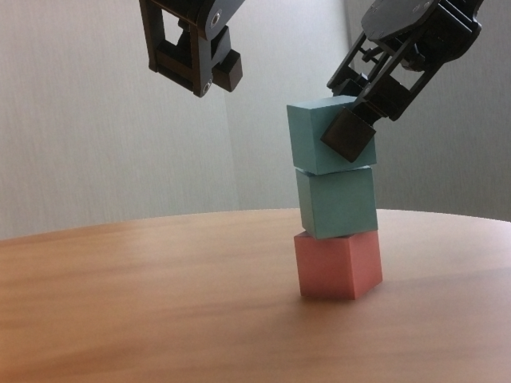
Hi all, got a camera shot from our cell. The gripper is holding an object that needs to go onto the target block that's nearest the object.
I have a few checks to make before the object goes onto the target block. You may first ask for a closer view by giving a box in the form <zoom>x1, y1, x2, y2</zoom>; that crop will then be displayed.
<zoom>270, 90, 400, 220</zoom>
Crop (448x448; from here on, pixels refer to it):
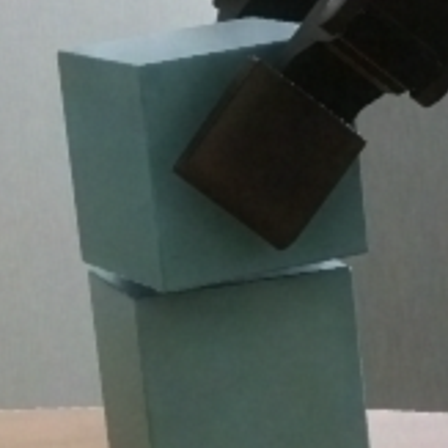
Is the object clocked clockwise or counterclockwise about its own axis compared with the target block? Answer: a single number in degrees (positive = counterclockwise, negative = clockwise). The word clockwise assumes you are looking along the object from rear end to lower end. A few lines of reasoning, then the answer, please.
Across its lower end, its midline runs from x=121, y=278 to x=321, y=239
Matched to the target block, that would run from x=115, y=275 to x=328, y=241
So it's rolled about 9° counterclockwise
=> 9
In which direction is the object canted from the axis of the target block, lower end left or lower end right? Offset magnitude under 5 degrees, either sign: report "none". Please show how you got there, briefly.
Lower end at x=222, y=258
30 mm back along its center line: x=198, y=40
If it were straight, that would be at x=197, y=39
The difference has a component of 0.4 px right
At about 7.49 px/mm, that's 0.4 / 7.49 = 0.1 mm
Its rear end leans asin(0.1 / 30) = 0° that way
=> none
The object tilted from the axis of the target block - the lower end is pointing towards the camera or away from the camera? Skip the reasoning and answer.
away
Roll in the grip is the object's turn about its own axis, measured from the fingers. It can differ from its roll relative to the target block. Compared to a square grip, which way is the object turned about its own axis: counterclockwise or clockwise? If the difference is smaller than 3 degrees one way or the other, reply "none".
counterclockwise
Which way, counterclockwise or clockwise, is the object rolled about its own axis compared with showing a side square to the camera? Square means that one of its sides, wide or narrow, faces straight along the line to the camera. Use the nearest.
counterclockwise
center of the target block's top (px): x=215, y=267
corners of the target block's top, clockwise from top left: x=85, y=269, x=290, y=237, x=353, y=264, x=133, y=299
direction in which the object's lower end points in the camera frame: [0.13, 0.97, 0.21]
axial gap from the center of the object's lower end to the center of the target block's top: 1.7 mm
